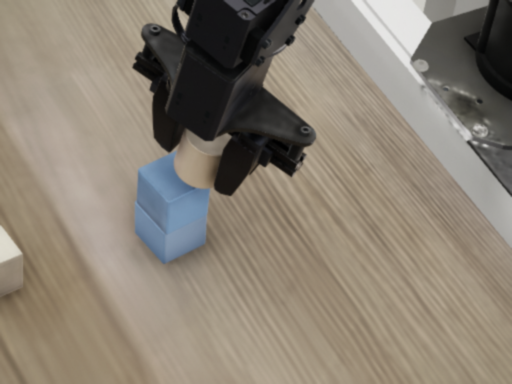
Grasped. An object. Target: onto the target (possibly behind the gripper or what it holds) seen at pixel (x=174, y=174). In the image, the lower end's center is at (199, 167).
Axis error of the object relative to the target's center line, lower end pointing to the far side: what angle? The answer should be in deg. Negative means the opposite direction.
6
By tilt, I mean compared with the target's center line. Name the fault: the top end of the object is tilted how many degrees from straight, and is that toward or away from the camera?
6 degrees toward the camera
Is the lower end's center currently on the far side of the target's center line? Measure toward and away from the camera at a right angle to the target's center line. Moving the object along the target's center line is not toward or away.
No
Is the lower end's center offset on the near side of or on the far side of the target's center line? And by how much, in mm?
5.2 mm to the near side
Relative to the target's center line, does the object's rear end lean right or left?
Right
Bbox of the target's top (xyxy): [137, 147, 212, 201]
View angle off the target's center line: 44°
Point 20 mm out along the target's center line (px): (176, 147)
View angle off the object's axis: 40°
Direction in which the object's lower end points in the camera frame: [-0.25, 0.59, 0.77]
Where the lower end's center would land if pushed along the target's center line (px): (198, 182)
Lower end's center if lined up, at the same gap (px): (175, 158)
